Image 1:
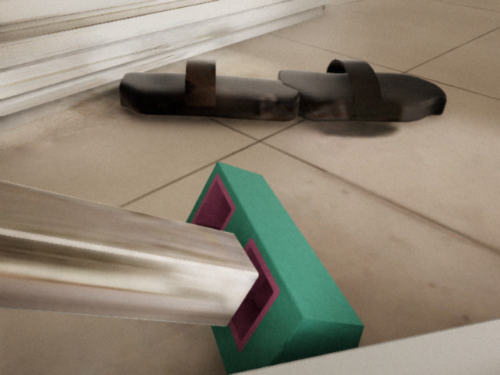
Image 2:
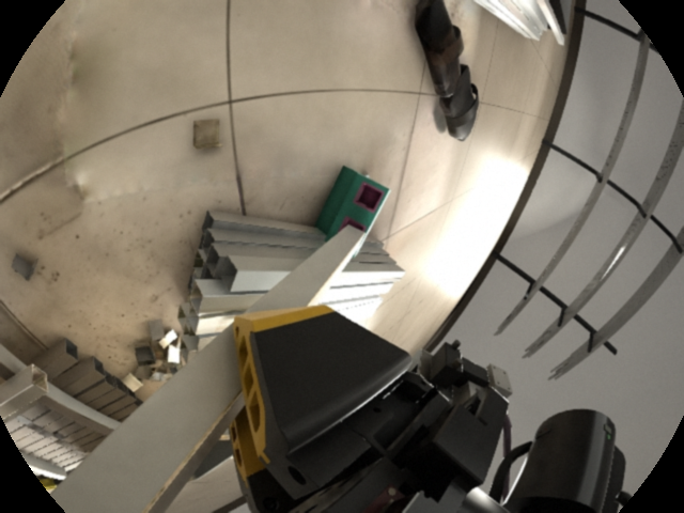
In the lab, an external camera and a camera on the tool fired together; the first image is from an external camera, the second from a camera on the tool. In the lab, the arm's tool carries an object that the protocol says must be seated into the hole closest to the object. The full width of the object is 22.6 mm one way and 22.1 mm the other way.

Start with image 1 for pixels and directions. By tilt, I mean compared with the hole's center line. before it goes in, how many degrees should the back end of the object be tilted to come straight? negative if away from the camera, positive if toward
-4°
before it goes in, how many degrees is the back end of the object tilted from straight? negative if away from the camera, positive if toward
+4°
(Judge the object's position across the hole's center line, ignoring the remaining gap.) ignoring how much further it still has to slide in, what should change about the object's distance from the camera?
make it farther
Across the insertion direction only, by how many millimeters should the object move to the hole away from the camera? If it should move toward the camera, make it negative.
+5.5 mm
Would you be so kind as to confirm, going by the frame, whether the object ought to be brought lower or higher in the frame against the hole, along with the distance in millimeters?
Lower, 3.9 mm
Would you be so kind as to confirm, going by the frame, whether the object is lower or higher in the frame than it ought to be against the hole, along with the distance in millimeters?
Higher, 3.9 mm
